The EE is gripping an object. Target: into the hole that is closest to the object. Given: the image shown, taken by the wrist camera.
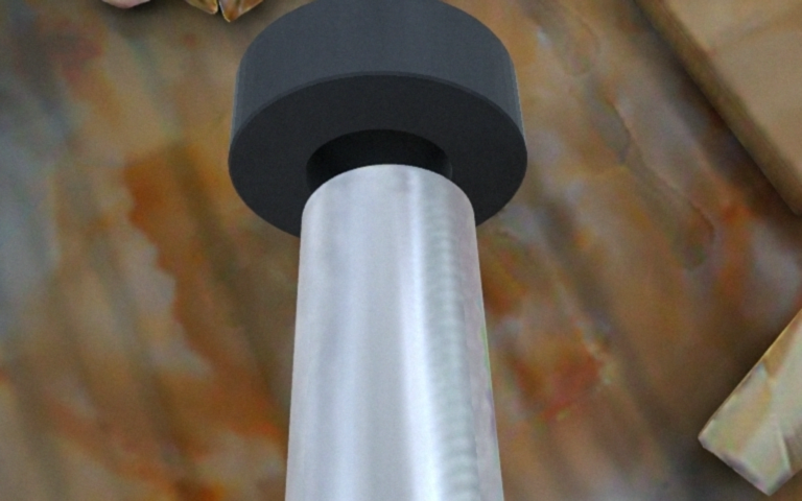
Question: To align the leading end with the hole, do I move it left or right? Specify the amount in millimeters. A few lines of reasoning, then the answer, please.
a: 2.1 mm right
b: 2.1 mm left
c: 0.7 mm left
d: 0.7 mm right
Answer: Leading end at [388, 219], hole at [378, 176]
Gap along the axis ≈ 33.1 mm
Pushed straight in, it lands at [384, 113]
Its miss has a component of 7.8 px right
Scale that way ≈ 3.63 px/mm
Offset = 7.8 / 3.63 = 2.1 mm
Answer: b
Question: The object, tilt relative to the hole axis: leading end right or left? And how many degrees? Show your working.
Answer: Leading end at [388, 219]
50 mm back along its center line: [392, 411]
If it were straight, that would be at [394, 420]
The difference has a component of 1.6 px left
At about 4.85 px/mm, that's 1.6 / 4.85 = 0.3 mm
Its rear end leans asin(0.3 / 50) = 0° that way
Answer: 0 degrees
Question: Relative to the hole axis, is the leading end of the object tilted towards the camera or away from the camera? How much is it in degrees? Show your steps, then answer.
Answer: If it were straight, the object would be seen about 57° from end-on
It's seen about 52° from end-on
Its rear end leans 57 - 52 = 5° towards the camera, so its leading end points away from the camera
Answer: 5 degrees away
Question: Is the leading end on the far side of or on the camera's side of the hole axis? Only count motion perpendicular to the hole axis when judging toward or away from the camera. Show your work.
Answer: Leading end at [388, 219], hole at [378, 176]
Gap along the axis ≈ 33.1 mm
Pushed straight in, it lands at [384, 113]
Its miss has a component of 62.7 px towards the camera
Scale that way ≈ 2.26 px/mm
Offset = 62.7 / 2.26 = 27.7 mm
Answer: Camera's side
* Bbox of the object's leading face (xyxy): [302, 161, 473, 268]
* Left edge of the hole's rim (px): [305, 177]
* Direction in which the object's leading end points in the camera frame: [-0.03, -0.81, 0.59]
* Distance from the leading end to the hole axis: 27.9 mm
